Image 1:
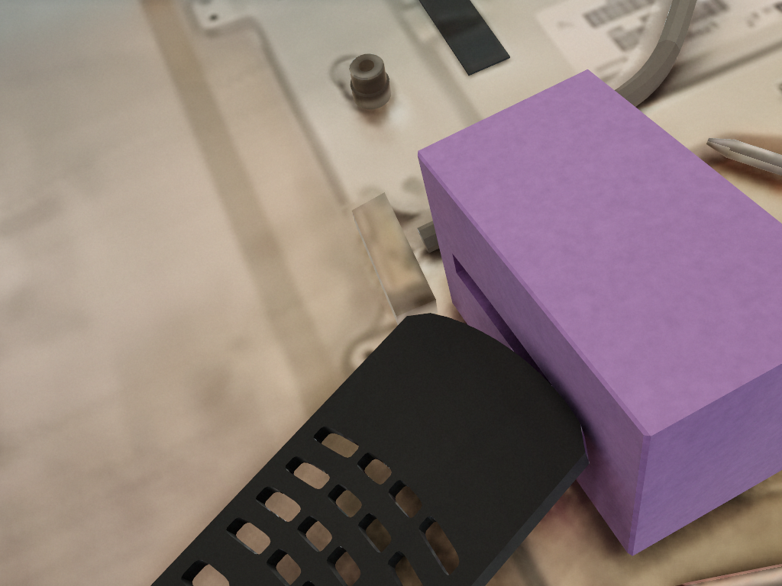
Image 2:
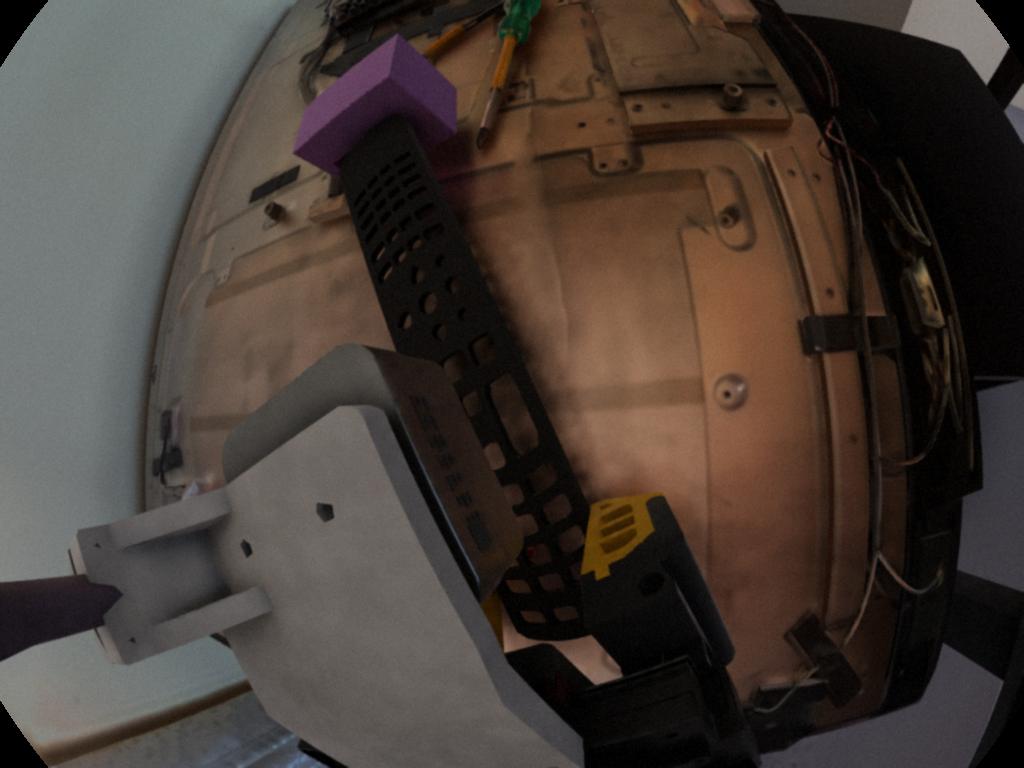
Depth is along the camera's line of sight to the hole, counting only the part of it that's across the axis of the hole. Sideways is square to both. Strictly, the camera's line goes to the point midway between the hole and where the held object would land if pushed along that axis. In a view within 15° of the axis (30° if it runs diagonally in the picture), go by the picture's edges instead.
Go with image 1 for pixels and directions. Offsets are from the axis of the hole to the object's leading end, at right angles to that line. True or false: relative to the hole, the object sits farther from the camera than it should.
False
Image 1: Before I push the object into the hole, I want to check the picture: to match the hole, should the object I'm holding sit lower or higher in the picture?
higher
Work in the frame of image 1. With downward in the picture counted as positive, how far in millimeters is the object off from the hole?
+4.7 mm
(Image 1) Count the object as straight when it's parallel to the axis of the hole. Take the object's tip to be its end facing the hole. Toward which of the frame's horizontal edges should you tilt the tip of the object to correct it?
Toward the bottom edge
